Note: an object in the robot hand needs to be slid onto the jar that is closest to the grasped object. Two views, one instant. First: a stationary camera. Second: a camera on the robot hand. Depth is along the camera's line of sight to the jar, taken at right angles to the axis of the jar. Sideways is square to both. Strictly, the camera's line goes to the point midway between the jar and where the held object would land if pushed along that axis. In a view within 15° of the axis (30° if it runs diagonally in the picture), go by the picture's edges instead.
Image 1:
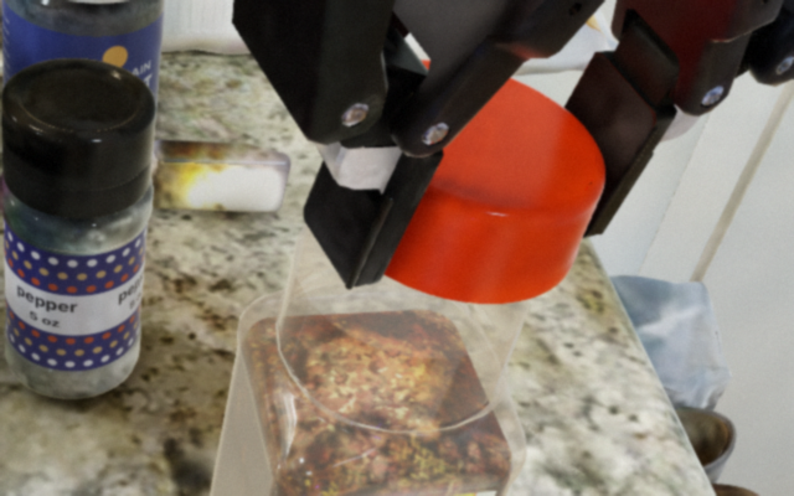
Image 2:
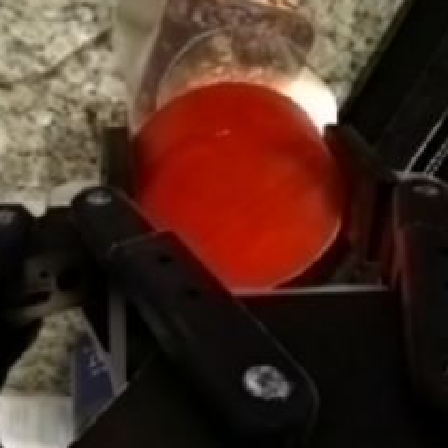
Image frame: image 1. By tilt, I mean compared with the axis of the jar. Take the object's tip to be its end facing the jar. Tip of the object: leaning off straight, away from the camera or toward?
Toward

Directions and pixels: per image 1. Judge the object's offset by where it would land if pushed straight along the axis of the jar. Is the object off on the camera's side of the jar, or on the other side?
the other side

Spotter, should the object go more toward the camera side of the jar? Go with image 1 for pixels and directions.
Yes

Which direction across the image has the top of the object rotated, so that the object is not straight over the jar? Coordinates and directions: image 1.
Right

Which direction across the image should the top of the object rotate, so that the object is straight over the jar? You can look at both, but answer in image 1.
Left
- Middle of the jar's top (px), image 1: [413, 270]
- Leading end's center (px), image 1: [447, 213]
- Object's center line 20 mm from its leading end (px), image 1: [475, 136]
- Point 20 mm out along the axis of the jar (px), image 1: [434, 196]
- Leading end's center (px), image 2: [223, 170]
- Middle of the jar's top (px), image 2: [254, 135]
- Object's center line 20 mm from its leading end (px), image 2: [237, 215]
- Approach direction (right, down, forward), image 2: [-0.13, -0.48, 0.87]
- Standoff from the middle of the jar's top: 8 mm
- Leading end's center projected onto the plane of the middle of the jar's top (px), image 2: [217, 154]
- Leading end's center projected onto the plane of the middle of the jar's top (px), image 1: [439, 242]
